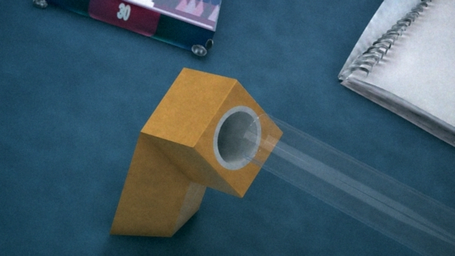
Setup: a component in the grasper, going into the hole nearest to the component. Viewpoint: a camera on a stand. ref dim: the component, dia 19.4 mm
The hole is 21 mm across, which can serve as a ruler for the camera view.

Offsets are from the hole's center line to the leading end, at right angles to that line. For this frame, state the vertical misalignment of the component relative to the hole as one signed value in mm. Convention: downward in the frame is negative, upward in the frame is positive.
+2.7 mm
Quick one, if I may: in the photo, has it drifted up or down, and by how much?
Up, 2.7 mm
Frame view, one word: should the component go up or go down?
down
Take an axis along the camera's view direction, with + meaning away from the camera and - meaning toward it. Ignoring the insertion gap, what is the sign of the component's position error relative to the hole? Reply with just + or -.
+
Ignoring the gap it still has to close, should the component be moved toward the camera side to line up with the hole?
Yes
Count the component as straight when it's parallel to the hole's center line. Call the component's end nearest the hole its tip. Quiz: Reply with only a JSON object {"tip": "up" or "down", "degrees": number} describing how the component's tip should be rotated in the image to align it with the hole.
{"tip": "down", "degrees": 11}
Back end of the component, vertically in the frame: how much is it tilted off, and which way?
11°, down
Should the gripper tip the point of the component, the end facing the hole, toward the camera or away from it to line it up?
Away from it
